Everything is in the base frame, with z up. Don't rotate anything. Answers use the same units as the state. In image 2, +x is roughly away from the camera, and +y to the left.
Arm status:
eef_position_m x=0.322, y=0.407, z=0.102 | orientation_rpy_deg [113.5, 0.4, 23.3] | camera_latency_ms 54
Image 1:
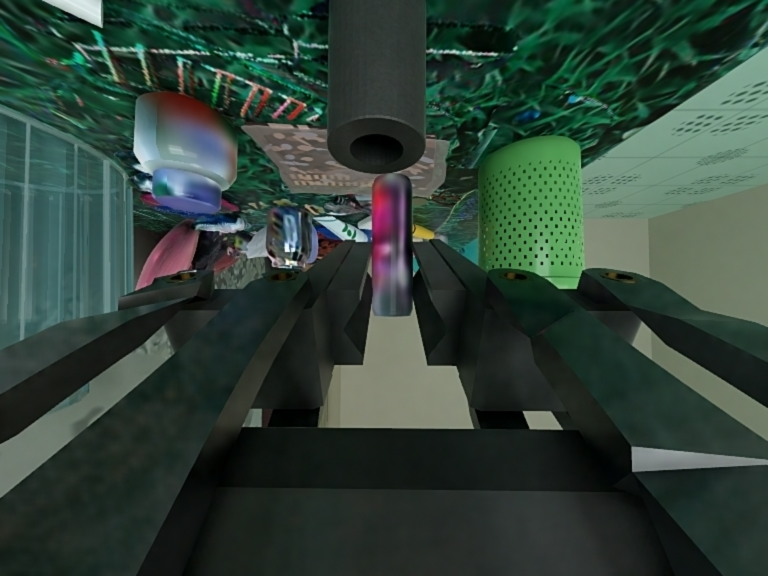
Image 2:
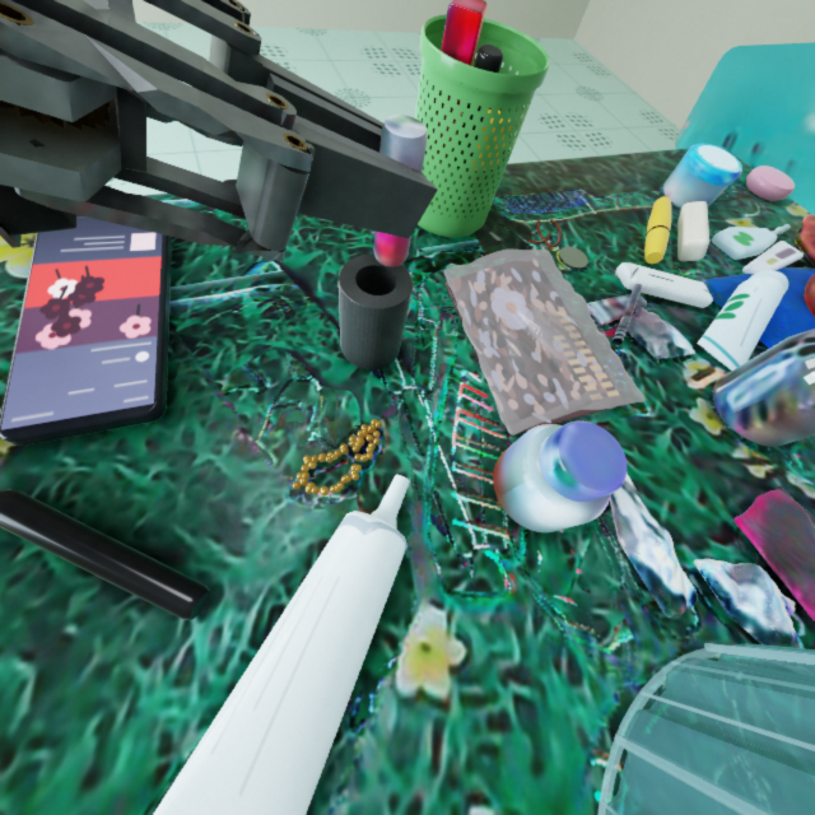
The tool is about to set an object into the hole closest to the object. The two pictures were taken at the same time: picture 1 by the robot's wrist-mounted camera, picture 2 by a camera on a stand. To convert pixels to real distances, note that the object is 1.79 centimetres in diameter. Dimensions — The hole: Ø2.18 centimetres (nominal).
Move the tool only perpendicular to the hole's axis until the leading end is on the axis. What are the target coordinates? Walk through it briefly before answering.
Now at x=0.322, y=0.407, z=0.102
Move by x=-0.010, y=0.006, z=0.000
x: 0.322 - 0.010 = 0.312
y: 0.407 + 0.006 = 0.413
z: 0.102 + 0.000 = 0.102
Final answer: x=0.312, y=0.413, z=0.102
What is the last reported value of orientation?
[113.5, 0.4, 23.3]
